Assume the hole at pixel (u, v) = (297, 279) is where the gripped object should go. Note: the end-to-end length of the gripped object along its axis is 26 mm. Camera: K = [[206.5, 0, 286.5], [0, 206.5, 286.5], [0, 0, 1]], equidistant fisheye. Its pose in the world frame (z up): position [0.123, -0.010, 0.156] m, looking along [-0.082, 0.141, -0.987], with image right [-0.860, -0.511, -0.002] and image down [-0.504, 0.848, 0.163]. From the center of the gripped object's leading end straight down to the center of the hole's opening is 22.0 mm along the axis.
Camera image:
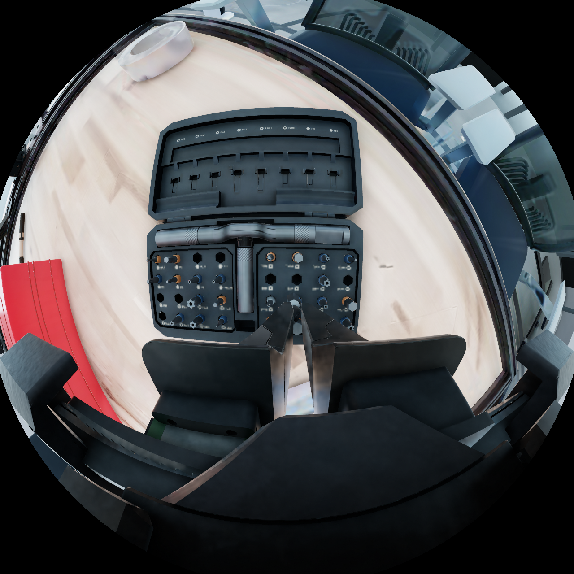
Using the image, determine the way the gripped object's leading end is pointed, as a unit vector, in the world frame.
[0.14, -0.16, -0.98]
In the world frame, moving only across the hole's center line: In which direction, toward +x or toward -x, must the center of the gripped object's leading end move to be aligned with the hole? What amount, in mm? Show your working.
Move to the right ≈ 3.5 mm, along [-0.86, -0.51, 0.00]
Move toward the bottom of the picture ≈ -7.9 mm, along [-0.51, 0.86, 0.00]
x: 3.5 × -0.86 + -7.9 × -0.51 = 1.0 mm
Final answer: +x, 1.0 mm
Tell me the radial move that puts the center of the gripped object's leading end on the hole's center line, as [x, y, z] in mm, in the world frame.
[1.0, -8.6, 0.0]
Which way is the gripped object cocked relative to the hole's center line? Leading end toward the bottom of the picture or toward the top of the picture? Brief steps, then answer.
Leading end at (292, 297)
20 mm back along its center line: (295, 314)
If it were straight, that would be at (293, 306)
The difference has a component of 8.1 px toward the bottom of the picture
At about 1.97 px/mm, that's 8.1 / 1.97 = 4.1 mm
Its rear end leans asin(4.1 / 20) = 12° that way, so its leading end points toward the top of the picture
Final answer: up
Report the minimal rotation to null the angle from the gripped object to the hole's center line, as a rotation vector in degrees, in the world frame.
[9, 8, 0]
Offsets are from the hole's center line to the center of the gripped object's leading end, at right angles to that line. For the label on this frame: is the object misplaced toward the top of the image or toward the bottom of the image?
Bottom
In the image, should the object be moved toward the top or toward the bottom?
Top
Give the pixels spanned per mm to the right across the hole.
1.5
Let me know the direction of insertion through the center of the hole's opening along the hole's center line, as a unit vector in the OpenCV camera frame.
[0.00, -0.16, 0.99]
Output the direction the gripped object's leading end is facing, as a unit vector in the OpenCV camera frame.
[-0.03, -0.36, 0.93]
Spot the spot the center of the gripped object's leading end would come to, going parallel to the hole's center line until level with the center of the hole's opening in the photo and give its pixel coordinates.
(291, 290)
